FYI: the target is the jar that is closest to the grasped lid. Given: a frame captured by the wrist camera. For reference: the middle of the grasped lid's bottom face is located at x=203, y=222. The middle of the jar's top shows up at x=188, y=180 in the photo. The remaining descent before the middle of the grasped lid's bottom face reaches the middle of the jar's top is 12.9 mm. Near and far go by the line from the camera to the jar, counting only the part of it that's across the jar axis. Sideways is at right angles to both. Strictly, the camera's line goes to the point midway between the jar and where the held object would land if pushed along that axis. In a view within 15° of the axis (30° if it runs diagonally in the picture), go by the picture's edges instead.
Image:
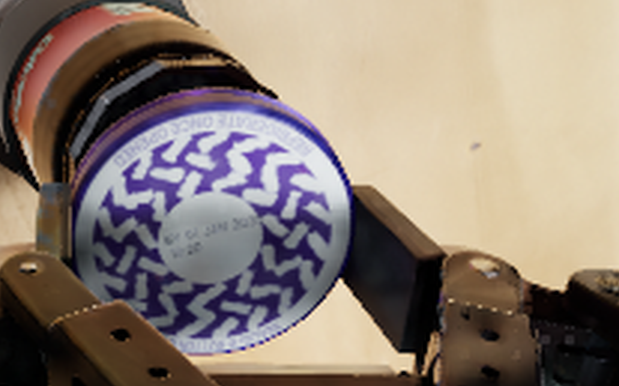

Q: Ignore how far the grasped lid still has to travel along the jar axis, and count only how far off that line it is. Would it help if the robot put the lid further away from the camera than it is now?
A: No
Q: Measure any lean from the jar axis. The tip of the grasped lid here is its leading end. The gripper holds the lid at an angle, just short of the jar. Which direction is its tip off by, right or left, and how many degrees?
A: Right, 11 degrees
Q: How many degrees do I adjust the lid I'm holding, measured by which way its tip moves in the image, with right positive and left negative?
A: -11°
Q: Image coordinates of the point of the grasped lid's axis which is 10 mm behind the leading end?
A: x=211, y=243
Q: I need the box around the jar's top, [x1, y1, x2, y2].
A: [74, 64, 298, 284]
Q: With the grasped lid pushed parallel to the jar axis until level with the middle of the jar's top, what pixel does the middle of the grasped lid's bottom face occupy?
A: x=185, y=201
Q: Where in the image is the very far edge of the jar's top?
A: x=255, y=253
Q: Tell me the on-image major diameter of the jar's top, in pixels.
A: 237 px
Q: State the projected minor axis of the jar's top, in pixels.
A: 205 px
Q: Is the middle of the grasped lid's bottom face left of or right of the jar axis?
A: Left
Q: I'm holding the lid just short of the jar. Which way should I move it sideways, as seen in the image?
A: Right.
